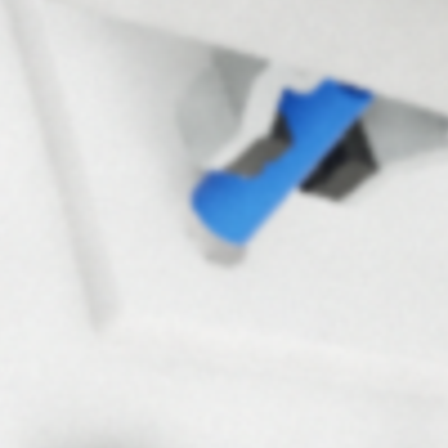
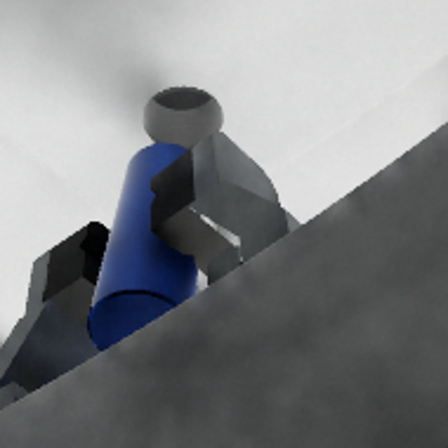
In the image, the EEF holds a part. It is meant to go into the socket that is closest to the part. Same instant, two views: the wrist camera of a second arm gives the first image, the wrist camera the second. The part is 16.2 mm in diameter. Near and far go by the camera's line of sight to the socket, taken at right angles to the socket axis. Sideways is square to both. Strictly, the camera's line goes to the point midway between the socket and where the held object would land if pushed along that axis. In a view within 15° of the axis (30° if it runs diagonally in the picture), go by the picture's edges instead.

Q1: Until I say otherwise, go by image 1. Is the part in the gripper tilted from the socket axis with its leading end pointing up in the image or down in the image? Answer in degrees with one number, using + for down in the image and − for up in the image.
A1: 7
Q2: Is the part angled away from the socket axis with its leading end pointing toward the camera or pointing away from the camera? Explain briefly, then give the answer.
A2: If it were straight, the part would be seen about 47° from end-on
It's seen about 59° from end-on
Its tail end leans 59 - 47 = 12° away from the camera, so its leading end points toward the camera
Answer: Toward
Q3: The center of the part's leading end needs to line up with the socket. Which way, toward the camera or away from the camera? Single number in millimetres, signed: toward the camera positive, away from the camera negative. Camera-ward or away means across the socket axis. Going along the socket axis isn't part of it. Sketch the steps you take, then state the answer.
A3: Image 1: leading end at (220, 216), socket at (216, 232)
Image 2: leading end at (166, 176), socket at (182, 119)
Let g be the gap along the axis, d the offset away from image 1's camera, and s the offset downward in image 1
s ≈ -2.0 mm
In image 1 it looks 3.1 mm out along the axis: 0.73 g + 0.69 d = 3.1
In image 2 it looks 11.7 mm out along the axis: 0.63 g - 0.76 d + 0.18 s = 11.7
Solving: g = 10.8 mm, d = -6.9 mm
Answer: -6.9
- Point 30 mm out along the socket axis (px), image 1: (290, 169)
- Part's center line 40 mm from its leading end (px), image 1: (320, 96)
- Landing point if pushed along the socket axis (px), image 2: (166, 142)
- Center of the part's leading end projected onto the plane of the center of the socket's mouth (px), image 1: (194, 238)
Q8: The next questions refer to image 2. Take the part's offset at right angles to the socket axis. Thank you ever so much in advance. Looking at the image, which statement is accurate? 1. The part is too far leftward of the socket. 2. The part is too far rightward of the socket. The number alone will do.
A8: 1
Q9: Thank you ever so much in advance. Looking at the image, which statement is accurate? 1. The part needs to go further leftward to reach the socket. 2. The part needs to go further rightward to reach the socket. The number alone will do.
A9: 2
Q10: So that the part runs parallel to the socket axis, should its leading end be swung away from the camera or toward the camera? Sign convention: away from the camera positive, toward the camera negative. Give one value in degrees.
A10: -13
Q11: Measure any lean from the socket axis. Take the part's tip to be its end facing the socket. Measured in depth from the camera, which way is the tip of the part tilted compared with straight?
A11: Away from the camera
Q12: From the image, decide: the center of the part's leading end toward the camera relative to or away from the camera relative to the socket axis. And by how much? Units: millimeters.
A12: Away, 6.4 mm
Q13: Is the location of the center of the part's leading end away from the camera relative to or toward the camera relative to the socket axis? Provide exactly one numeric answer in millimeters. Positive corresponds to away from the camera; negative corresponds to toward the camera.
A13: 6.4
